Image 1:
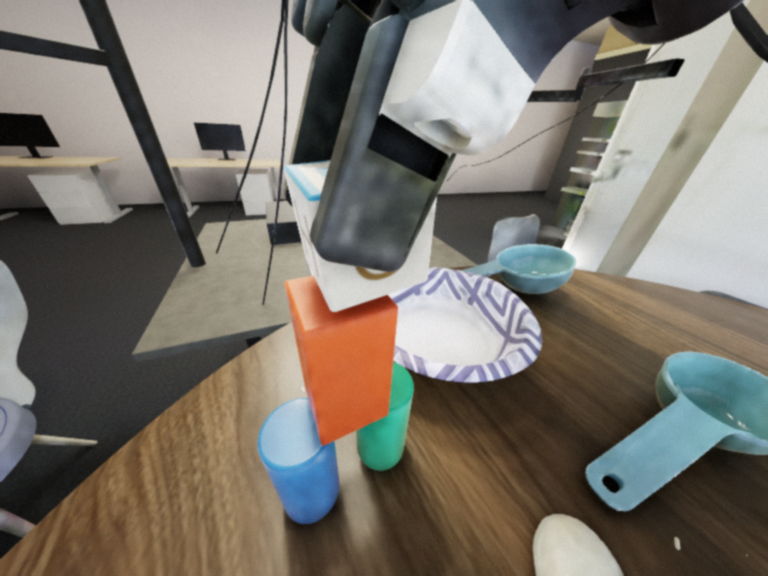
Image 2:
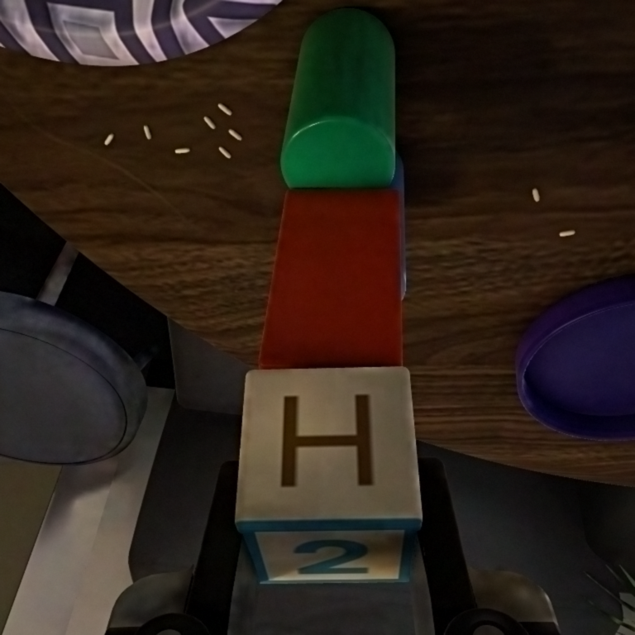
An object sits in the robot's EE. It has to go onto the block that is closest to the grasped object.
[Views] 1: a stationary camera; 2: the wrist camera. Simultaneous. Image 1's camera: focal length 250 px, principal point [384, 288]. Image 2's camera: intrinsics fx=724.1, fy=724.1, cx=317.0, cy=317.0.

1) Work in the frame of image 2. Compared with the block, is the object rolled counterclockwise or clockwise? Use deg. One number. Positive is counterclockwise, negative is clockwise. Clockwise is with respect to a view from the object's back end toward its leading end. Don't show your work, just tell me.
-1
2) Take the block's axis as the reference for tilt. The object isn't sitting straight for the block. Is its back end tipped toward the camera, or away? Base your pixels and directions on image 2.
Away
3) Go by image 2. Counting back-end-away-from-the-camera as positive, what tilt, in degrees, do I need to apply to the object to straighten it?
-5 degrees
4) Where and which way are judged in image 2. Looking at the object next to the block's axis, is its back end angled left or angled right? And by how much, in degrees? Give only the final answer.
Right, 4°
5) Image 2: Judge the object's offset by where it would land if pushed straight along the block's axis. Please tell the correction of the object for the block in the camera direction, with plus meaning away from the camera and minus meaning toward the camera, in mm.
+8.7 mm
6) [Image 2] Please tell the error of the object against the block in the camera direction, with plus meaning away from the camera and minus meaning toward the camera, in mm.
-8.7 mm
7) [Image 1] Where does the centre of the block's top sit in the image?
[338, 292]
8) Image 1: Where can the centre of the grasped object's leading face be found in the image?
[363, 270]
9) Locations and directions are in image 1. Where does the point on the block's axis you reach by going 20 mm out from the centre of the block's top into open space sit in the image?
[334, 233]
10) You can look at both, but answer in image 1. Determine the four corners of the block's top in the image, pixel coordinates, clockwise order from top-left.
[282, 279], [362, 264], [400, 306], [300, 334]
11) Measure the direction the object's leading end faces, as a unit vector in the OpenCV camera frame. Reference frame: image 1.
[0.02, 0.78, 0.62]
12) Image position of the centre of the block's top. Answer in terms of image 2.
[332, 408]
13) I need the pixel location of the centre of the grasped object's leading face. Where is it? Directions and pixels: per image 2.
[329, 407]
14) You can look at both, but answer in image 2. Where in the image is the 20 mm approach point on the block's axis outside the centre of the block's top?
[326, 490]
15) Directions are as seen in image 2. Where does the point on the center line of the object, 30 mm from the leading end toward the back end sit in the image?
[330, 554]
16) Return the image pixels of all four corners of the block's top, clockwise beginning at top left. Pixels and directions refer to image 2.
[256, 362], [403, 365], [399, 448], [271, 444]
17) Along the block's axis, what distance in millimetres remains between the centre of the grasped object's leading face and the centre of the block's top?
6.2 mm
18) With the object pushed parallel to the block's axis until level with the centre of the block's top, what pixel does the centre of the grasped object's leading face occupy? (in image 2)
[331, 383]
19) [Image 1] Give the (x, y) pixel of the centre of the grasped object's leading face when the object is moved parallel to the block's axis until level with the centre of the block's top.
[363, 286]
